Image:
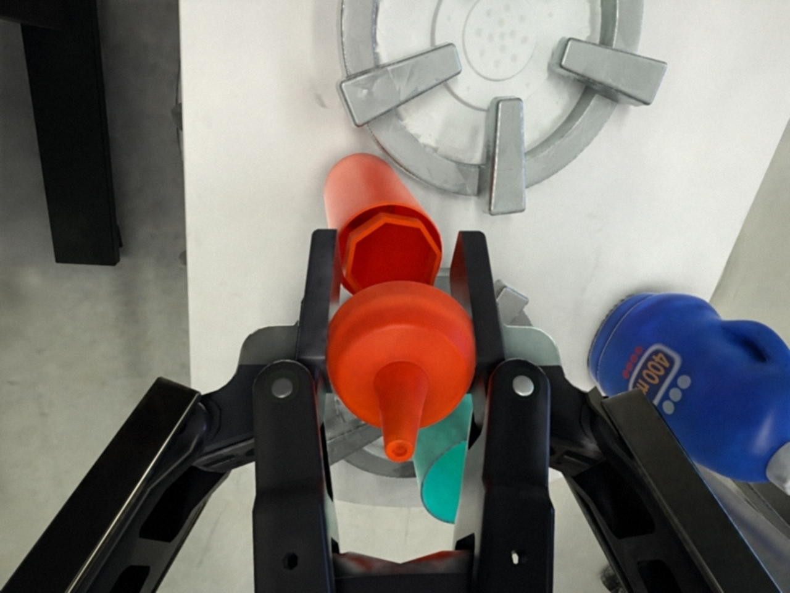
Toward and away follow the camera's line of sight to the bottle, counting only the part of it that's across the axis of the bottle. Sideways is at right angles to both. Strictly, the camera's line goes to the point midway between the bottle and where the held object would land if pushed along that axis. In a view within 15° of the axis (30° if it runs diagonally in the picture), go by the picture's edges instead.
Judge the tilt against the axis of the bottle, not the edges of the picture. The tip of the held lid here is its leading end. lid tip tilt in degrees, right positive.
10
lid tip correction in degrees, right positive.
-10
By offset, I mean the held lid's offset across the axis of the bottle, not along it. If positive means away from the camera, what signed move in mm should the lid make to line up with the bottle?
-5.5 mm
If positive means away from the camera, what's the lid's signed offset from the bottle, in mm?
+5.5 mm
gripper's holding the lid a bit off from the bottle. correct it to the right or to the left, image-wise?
to the right
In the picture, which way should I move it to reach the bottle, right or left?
right
